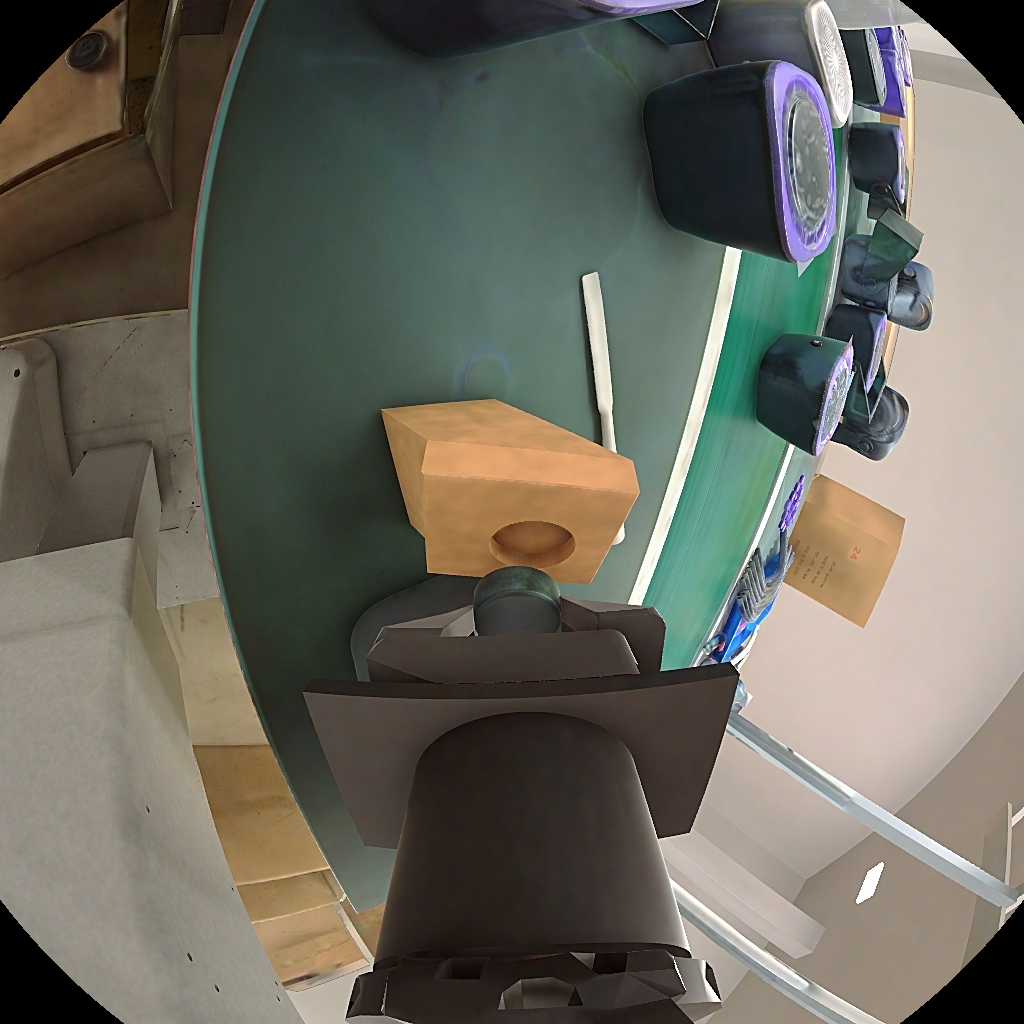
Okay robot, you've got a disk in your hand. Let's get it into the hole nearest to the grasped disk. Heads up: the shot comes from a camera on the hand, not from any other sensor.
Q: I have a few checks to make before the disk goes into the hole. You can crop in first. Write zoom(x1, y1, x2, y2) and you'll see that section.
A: zoom(410, 450, 630, 670)
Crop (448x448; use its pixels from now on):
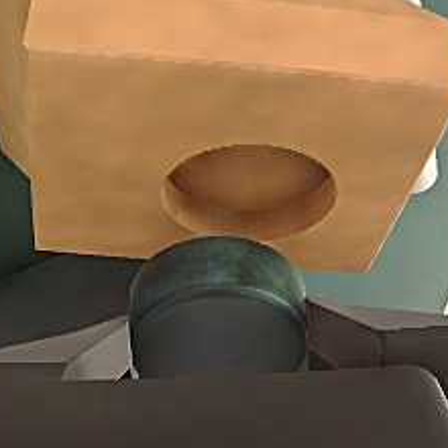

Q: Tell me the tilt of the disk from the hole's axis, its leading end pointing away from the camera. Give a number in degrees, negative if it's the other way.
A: 16

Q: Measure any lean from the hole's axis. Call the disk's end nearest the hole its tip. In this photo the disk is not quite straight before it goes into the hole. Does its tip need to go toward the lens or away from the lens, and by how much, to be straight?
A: Toward the lens, 16°

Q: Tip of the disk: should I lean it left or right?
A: Right.

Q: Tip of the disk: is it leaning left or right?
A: Left.

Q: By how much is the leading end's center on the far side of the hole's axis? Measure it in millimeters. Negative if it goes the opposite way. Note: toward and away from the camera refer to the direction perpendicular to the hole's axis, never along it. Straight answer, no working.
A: 5.8

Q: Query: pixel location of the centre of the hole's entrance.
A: (249, 197)

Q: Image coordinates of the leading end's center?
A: (217, 299)

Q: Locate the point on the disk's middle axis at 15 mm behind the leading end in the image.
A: (218, 351)

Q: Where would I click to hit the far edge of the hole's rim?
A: (248, 241)

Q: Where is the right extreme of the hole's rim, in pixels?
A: (337, 196)

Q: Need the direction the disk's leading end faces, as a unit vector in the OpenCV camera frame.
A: [-0.01, -0.58, 0.81]

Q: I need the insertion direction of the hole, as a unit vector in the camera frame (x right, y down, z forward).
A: [0.01, -0.79, 0.61]

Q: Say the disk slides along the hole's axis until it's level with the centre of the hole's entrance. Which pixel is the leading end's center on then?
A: (218, 210)

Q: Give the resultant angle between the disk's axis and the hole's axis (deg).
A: 17°
